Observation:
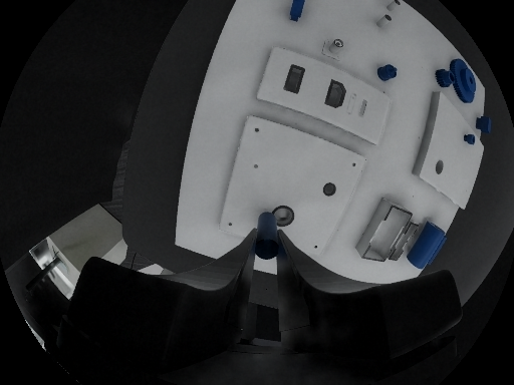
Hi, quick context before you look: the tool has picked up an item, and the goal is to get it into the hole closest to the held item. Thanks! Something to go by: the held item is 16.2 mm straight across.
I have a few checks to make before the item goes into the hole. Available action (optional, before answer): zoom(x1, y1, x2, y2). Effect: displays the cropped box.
zoom(220, 170, 330, 280)
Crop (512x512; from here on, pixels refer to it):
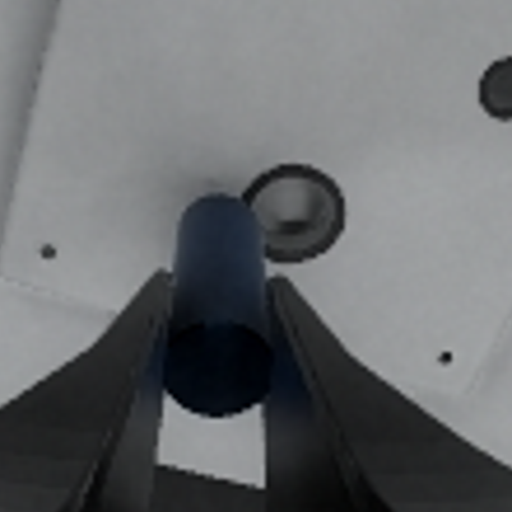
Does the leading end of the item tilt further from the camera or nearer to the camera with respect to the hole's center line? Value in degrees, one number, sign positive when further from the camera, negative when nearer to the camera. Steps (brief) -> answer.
Leading end at [219, 232]
30 mm back along its center line: [218, 305]
If it were straight, that would be at [218, 320]
The difference has a component of 14.6 px nearer to the camera
At about 5.2 px/mm, that's 14.6 / 5.2 = 2.8 mm
Its tail end leans asin(2.8 / 30) = 5° that way, so its leading end points further from the camera
So: +5
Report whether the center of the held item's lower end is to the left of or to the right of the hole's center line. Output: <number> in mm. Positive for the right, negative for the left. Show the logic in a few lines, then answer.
Leading end at [219, 232], hole at [292, 216]
Gap along the axis ≈ 5.8 mm
Pushed straight in, it lands at [219, 218]
Its miss has a component of 72.9 px to the left
Scale that way ≈ 5.04 px/mm
Offset = 72.9 / 5.04 = 14.5 mm
So: -14.5
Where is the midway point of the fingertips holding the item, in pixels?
[215, 289]
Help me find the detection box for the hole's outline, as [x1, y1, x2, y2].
[249, 176, 334, 253]
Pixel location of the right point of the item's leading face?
[261, 229]
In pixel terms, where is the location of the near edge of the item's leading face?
[215, 193]
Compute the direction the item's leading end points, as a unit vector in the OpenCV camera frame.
[0.06, -0.24, 0.97]
